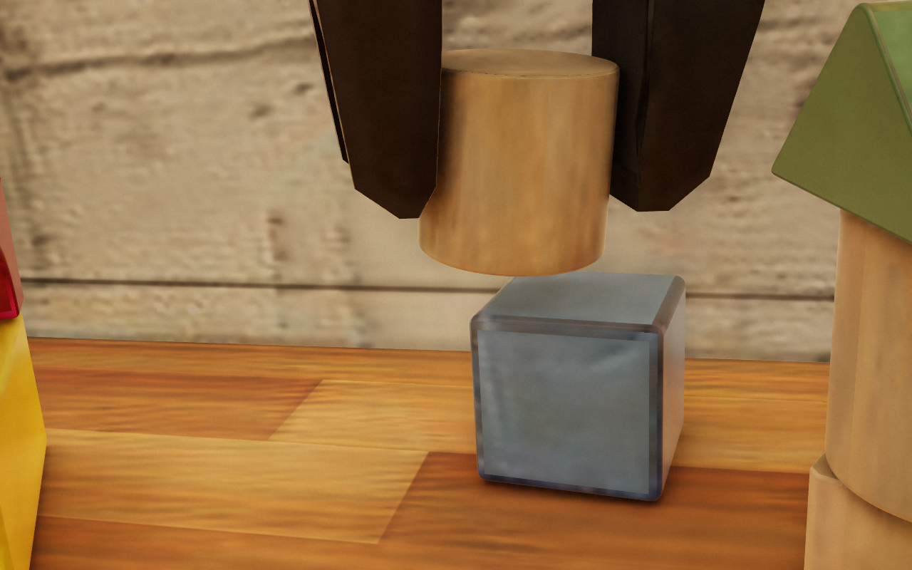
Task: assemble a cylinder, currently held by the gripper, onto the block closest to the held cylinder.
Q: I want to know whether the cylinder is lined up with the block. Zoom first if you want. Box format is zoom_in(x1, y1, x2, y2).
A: zoom_in(240, 0, 790, 550)
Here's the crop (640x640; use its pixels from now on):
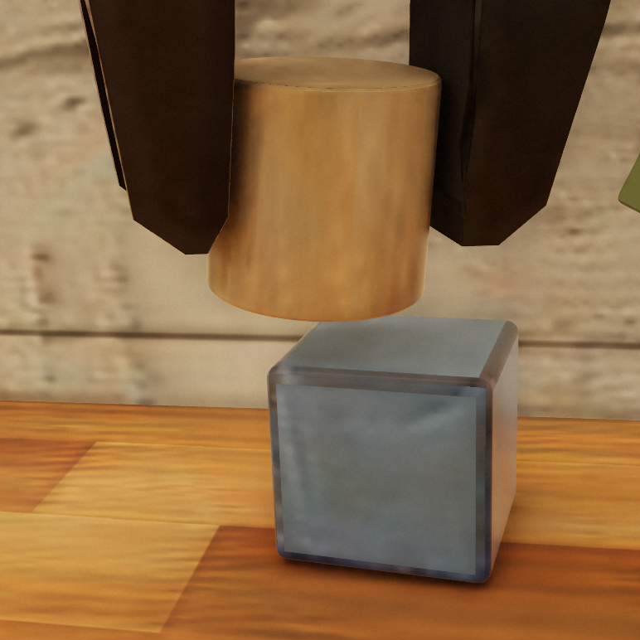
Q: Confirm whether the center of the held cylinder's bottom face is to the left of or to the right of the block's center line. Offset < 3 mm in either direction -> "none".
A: Left
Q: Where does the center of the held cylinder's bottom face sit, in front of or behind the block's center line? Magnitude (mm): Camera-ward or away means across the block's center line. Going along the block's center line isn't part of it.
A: 4.9 mm in front
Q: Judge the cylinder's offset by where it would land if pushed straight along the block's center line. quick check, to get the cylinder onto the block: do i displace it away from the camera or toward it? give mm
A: away from the camera, 4.9 mm
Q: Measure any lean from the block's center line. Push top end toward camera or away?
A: away
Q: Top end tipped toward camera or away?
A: toward
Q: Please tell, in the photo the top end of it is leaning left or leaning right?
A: right
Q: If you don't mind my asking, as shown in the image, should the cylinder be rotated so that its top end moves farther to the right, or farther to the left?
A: Its top end should move 5° farther to the left.
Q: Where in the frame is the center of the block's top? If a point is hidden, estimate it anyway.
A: [398, 342]
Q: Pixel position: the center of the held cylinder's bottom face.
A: [314, 286]
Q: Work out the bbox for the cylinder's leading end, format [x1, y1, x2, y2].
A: [206, 254, 423, 323]
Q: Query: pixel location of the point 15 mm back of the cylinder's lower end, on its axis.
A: [320, 177]
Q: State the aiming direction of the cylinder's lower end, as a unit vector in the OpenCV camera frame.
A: [-0.03, 0.93, 0.36]
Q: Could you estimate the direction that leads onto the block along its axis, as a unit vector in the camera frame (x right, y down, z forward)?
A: [0.06, 0.95, 0.29]
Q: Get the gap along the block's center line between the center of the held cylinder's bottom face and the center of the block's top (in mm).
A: 9.9
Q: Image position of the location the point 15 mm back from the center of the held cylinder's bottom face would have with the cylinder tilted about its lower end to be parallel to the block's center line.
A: [310, 176]
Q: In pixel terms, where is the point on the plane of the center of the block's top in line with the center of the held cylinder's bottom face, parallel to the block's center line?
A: [317, 355]
